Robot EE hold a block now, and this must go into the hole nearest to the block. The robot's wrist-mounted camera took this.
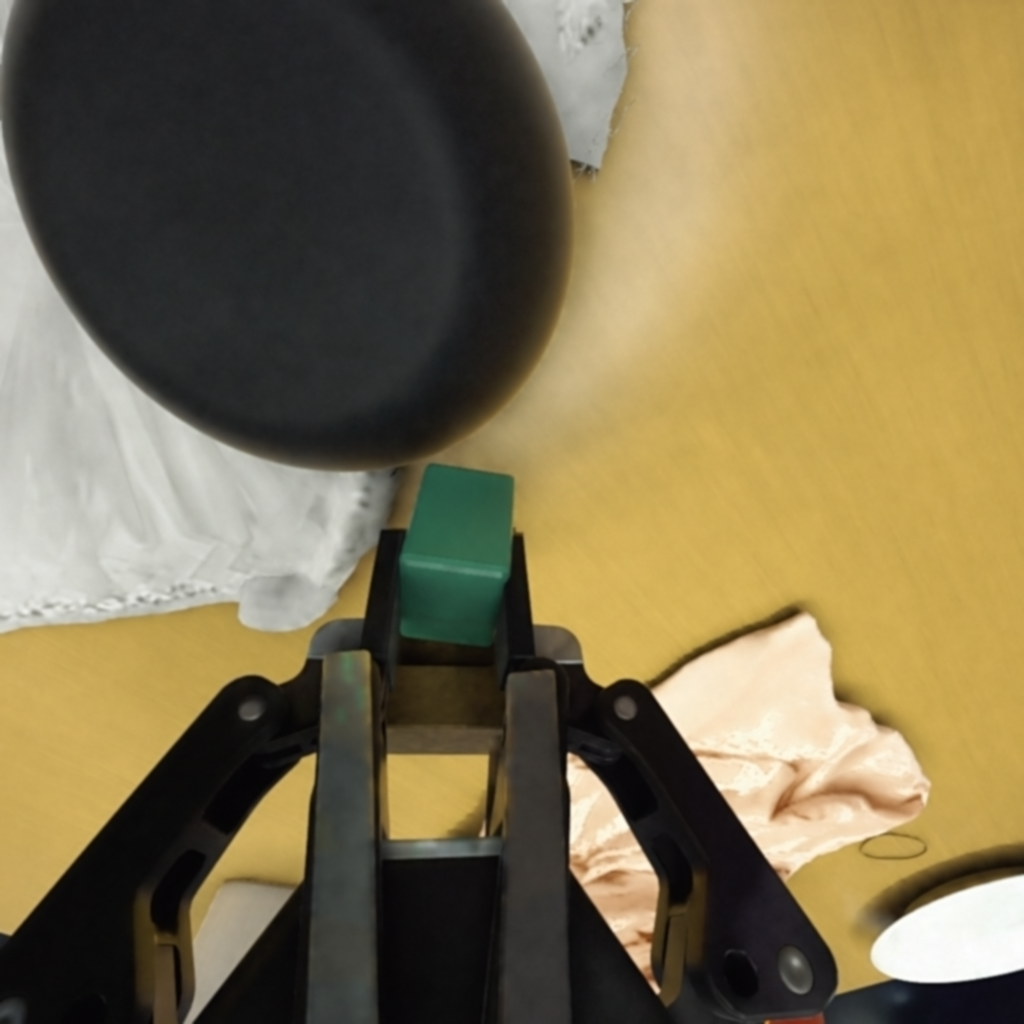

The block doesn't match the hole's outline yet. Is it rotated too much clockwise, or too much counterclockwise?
It's rotated too much clockwise.

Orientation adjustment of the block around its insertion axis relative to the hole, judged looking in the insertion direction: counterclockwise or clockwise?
counterclockwise

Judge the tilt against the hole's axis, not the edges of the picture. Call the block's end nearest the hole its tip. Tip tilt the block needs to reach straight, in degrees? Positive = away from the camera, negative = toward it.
+4°

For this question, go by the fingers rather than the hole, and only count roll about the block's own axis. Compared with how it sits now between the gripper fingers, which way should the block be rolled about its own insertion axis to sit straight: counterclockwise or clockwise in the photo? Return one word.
counterclockwise

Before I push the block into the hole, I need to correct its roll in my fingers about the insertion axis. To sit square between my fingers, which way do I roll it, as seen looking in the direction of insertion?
Counterclockwise

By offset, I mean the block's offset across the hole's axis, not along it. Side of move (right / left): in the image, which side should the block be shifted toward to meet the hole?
Left

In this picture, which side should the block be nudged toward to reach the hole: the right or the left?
It should be nudged toward the left.

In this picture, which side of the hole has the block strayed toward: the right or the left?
It has strayed toward the right.

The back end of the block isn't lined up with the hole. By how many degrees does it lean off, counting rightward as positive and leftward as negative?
+6°

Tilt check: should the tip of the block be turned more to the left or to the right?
right

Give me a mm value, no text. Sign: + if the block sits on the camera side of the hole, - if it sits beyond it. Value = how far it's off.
-1.4

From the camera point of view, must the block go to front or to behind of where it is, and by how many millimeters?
To front, 1.4 mm

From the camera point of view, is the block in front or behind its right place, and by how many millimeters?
Behind, 1.4 mm
